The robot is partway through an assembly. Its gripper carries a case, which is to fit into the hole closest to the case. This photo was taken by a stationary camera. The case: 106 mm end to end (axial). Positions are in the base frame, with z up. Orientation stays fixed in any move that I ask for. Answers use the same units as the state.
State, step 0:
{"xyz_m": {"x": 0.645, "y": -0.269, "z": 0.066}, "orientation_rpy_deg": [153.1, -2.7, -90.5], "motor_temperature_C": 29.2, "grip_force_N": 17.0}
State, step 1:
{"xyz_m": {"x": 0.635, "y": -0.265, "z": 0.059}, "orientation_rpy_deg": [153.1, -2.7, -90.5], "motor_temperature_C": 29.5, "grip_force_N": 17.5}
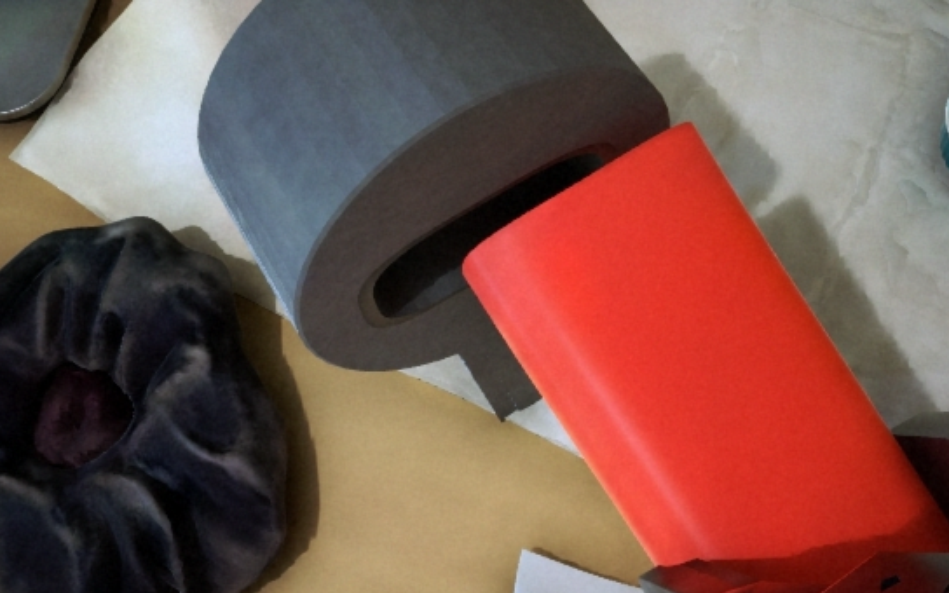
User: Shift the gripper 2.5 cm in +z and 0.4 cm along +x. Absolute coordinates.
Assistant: {"x": 0.639, "y": -0.265, "z": 0.084}
